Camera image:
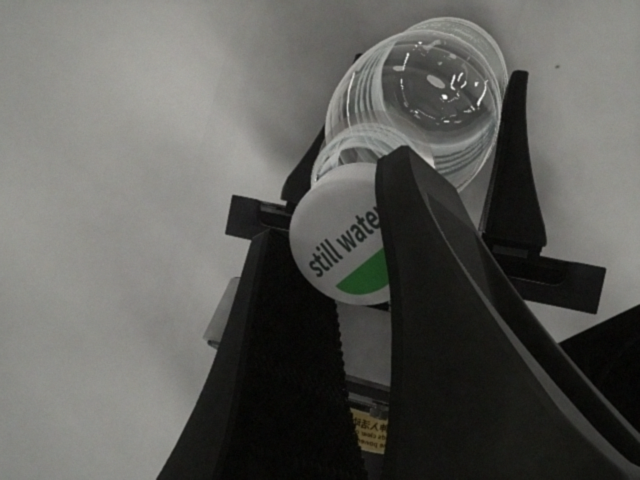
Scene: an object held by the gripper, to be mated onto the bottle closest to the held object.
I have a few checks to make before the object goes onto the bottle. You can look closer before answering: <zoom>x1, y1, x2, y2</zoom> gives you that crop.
<zoom>230, 80, 470, 320</zoom>
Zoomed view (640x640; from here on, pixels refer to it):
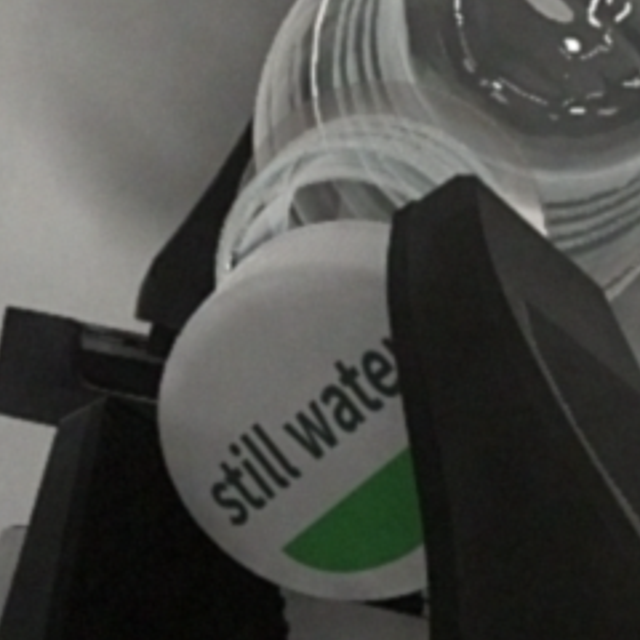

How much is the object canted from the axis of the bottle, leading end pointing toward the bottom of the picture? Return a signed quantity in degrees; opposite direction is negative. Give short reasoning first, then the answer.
Leading end at (362, 388)
10 mm back along its center line: (334, 434)
If it were straight, that would be at (333, 433)
The difference has a component of 1.4 px toward the bottom of the picture
At about 10.81 px/mm, that's 1.4 / 10.81 = 0.1 mm
Its rear end leans asin(0.1 / 10) = 1° that way, so its leading end points toward the top of the picture
Answer: -1

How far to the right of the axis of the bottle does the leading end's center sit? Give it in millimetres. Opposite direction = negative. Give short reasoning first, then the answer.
Leading end at (362, 388), bottle at (343, 299)
Gap along the axis ≈ 4.3 mm
Pushed straight on, it lands at (373, 370)
Its miss has a component of 32.4 px to the right
Scale that way ≈ 10.72 px/mm
Offset = 32.4 / 10.72 = 3.0 mm
Answer: 3.0

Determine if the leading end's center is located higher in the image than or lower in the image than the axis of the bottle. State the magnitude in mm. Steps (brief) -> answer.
Leading end at (362, 388), bottle at (343, 299)
Gap along the axis ≈ 4.3 mm
Pushed straight on, it lands at (373, 370)
Its miss has a component of 67.1 px toward the bottom of the picture
Scale that way ≈ 10.22 px/mm
Offset = 67.1 / 10.22 = 6.6 mm
Answer: Lower, 6.6 mm
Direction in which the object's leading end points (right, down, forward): [0.31, -0.41, 0.86]
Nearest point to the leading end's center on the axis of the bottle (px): (331, 315)
